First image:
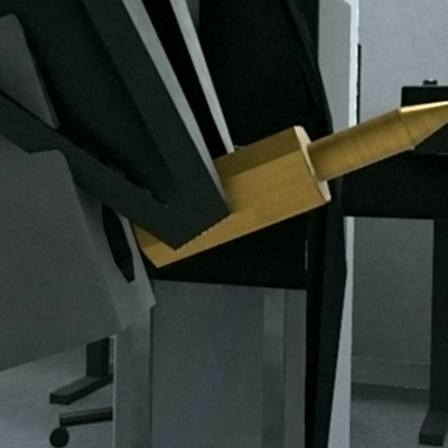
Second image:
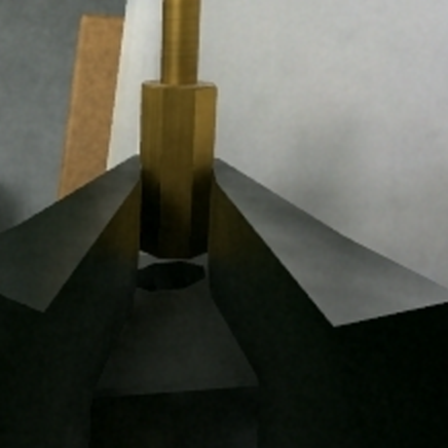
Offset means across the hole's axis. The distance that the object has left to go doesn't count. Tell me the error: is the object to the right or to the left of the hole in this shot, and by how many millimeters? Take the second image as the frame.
To the right, 2 millimeters
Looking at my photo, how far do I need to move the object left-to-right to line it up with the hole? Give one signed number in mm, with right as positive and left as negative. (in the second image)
-2 mm
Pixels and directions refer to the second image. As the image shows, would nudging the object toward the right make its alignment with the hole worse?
Yes
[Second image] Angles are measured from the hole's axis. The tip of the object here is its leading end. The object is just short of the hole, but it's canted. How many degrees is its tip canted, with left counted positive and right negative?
+8°
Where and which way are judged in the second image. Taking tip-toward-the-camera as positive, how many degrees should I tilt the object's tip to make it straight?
3 degrees
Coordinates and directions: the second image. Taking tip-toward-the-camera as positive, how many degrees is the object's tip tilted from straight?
-3 degrees
